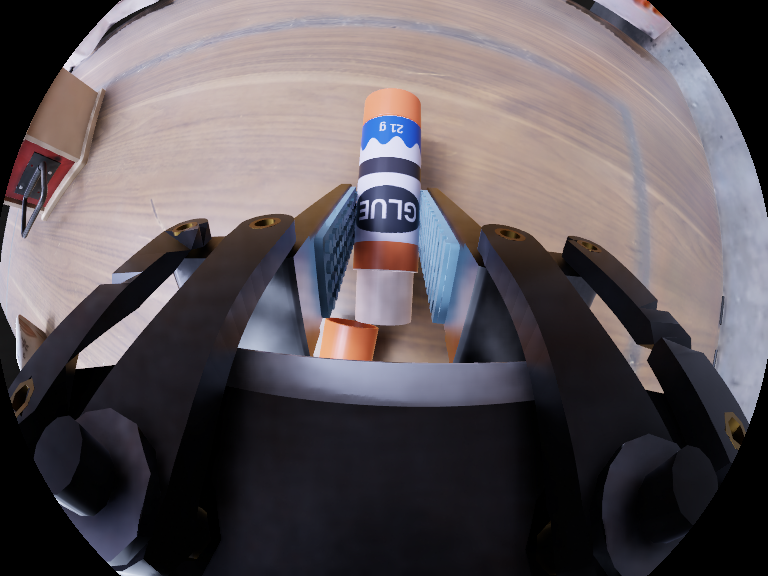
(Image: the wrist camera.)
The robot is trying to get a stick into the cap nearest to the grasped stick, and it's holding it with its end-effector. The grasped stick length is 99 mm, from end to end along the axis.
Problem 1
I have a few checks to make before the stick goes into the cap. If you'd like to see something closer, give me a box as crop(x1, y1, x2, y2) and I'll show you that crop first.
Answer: crop(290, 140, 570, 420)
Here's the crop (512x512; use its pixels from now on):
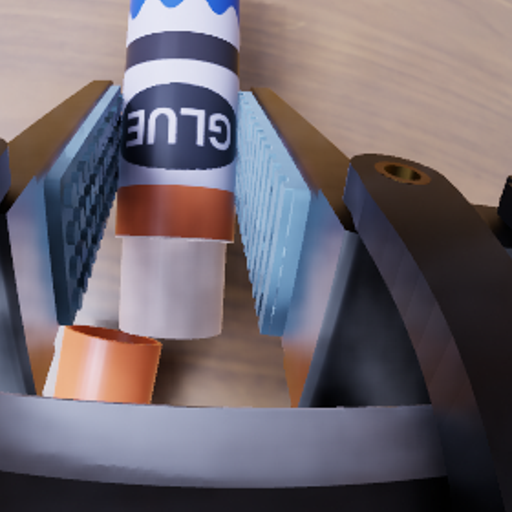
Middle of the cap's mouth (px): [113, 334]
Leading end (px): [170, 329]
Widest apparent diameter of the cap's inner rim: 88 px
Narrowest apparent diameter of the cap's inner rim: 10 px
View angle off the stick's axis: 81°
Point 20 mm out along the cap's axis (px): [127, 259]
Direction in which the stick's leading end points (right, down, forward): [-0.05, 1.00, 0.05]
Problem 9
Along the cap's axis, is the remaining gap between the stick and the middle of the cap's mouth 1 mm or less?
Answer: No
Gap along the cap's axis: 5.8 mm
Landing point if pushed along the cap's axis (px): [165, 354]
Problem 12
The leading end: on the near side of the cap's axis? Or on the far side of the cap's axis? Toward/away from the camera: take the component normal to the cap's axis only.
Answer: Near side
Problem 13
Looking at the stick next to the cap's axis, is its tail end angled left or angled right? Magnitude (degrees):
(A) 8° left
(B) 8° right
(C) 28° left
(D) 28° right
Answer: A
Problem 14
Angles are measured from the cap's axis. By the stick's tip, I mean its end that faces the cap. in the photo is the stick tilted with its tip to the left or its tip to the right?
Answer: right
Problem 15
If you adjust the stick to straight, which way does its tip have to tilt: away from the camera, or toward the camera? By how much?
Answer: Toward the camera, 4 degrees
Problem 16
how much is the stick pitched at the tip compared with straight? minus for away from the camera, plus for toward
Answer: -4°
